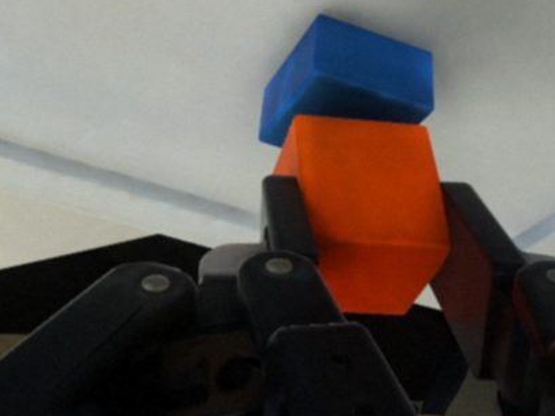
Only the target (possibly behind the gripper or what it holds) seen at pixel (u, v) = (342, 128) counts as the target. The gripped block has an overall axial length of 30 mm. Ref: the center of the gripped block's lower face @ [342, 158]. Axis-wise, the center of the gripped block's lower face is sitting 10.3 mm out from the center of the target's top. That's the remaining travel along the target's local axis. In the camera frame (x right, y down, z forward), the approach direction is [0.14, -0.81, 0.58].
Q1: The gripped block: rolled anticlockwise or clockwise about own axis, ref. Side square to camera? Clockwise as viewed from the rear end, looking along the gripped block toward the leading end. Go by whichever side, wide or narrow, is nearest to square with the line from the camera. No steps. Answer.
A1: Clockwise
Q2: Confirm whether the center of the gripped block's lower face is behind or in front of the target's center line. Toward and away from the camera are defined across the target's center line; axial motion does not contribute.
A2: In front
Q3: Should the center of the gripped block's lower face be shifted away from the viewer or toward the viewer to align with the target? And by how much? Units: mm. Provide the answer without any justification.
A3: 3.3 mm away
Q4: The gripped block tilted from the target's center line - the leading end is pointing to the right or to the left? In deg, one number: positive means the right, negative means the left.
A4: -9
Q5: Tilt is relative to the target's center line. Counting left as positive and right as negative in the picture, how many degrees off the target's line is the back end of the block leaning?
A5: -9°
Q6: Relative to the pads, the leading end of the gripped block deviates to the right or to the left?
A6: Left
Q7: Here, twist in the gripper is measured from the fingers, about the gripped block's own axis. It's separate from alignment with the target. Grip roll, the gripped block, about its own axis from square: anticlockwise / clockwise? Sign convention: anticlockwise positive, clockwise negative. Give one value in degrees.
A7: -8
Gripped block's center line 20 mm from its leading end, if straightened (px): [338, 240]
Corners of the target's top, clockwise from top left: [314, 71], [438, 111], [365, 176], [255, 143]
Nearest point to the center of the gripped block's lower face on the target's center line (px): [340, 166]
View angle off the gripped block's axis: 55 degrees
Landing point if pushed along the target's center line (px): [343, 120]
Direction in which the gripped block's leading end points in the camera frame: [-0.01, -0.76, 0.65]
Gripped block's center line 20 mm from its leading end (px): [354, 237]
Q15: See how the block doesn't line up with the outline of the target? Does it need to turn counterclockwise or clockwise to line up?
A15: clockwise
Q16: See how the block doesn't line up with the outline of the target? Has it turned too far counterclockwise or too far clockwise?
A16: counterclockwise
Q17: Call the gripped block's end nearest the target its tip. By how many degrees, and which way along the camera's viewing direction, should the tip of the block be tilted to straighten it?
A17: 4° toward the camera
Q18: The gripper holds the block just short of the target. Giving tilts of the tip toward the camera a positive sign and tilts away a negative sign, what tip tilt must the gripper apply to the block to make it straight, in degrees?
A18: +4°
